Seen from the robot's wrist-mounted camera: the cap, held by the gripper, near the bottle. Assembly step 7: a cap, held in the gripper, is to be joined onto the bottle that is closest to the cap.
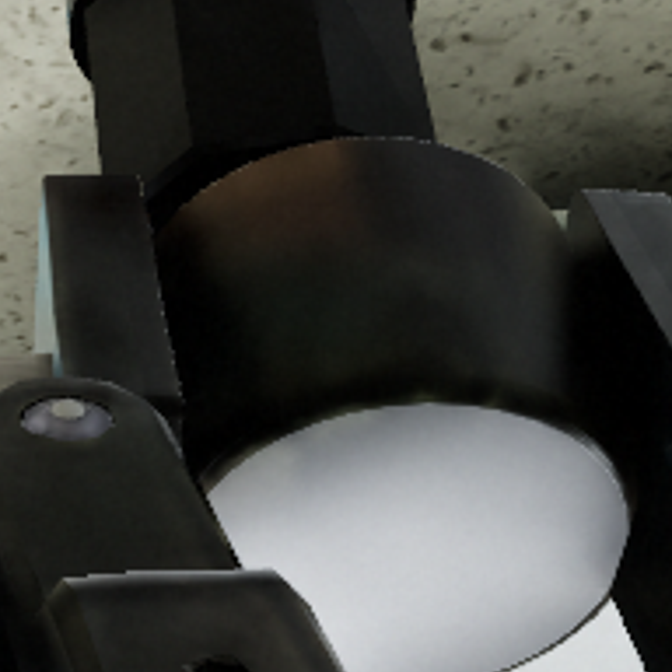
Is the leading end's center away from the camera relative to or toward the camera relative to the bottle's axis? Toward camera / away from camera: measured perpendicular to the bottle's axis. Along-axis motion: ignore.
toward
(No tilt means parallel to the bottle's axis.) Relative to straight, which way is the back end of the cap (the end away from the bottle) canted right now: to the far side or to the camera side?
Camera side
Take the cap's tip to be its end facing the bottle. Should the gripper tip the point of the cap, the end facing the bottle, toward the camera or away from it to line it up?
Toward the camera
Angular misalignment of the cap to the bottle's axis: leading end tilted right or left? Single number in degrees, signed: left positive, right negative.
-0.2
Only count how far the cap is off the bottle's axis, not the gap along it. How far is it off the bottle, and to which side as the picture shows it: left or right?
5 mm to the right
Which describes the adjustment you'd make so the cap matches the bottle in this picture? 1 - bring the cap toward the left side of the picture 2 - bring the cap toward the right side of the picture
1
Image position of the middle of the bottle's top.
(277, 232)
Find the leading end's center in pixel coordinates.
(349, 301)
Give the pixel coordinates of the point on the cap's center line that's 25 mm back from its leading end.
(397, 562)
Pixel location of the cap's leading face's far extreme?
(372, 447)
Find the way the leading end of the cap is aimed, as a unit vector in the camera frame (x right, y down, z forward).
[0.00, -0.64, 0.77]
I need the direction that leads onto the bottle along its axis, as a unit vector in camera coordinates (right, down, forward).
[-0.05, -0.79, 0.61]
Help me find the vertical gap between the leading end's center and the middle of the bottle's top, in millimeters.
9 mm
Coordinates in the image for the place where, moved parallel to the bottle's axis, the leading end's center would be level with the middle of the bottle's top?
(332, 206)
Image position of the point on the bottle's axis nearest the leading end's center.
(293, 327)
